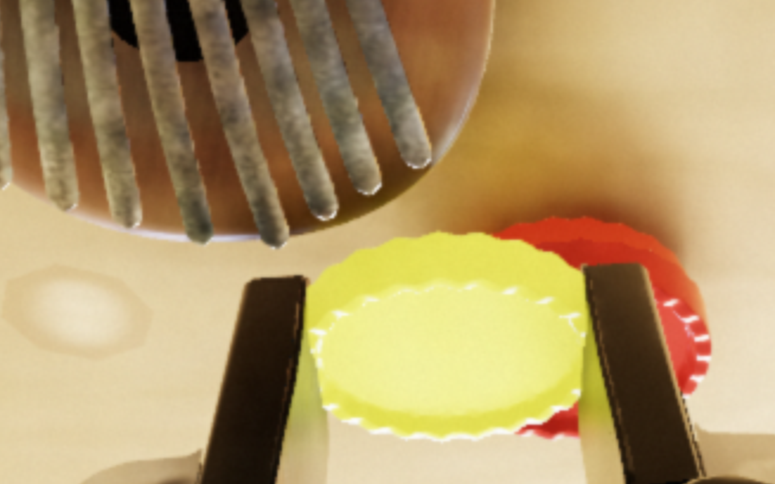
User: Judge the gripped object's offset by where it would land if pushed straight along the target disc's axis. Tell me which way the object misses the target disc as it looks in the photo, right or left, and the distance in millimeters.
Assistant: Left, 13.8 millimeters

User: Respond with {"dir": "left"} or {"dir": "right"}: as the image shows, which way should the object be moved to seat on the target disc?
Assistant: {"dir": "right"}

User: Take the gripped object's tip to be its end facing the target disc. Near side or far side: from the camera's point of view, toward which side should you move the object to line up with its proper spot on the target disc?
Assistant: Far side

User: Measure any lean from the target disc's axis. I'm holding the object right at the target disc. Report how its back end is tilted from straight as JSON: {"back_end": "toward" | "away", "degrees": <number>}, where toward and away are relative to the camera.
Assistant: {"back_end": "away", "degrees": 6}

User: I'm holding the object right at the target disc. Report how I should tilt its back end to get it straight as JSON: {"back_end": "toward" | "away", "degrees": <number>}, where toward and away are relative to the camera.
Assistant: {"back_end": "toward", "degrees": 6}
